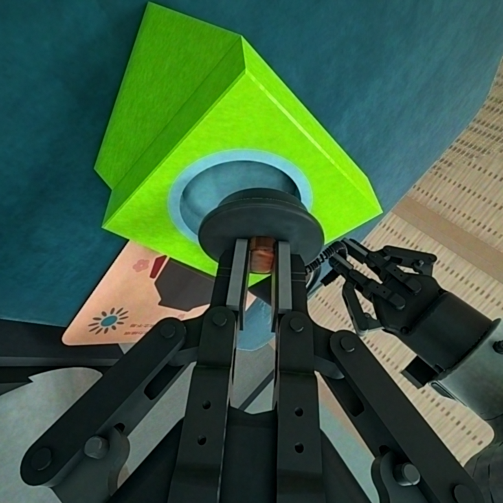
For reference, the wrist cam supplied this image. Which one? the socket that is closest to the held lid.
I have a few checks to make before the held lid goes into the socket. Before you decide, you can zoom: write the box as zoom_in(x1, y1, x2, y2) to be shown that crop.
zoom_in(110, 50, 420, 360)
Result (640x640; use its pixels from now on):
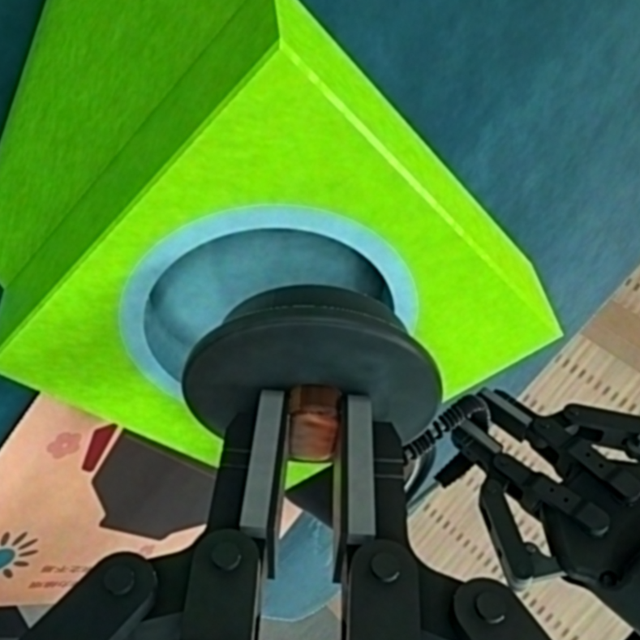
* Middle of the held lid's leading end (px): [313, 351]
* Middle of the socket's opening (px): [270, 331]
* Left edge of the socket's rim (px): [147, 343]
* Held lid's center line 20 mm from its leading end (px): [309, 418]
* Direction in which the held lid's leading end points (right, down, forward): [0.06, -0.85, 0.53]
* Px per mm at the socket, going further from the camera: 2.8
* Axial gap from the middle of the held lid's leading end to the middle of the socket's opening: 0.50 cm
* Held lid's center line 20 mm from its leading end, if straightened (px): [321, 415]
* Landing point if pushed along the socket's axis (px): [311, 337]

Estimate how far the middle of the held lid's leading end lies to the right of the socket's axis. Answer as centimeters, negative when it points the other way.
+1.02

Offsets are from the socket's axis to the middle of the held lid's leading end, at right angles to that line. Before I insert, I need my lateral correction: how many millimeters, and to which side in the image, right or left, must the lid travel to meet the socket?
10.2 mm, left

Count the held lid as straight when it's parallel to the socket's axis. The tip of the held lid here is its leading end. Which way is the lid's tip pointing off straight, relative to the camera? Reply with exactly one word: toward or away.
toward

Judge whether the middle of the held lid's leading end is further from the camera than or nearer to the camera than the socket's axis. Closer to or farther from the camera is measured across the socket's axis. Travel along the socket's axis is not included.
Further

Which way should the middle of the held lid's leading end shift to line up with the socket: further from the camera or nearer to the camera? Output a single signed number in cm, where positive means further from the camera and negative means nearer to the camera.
-0.36
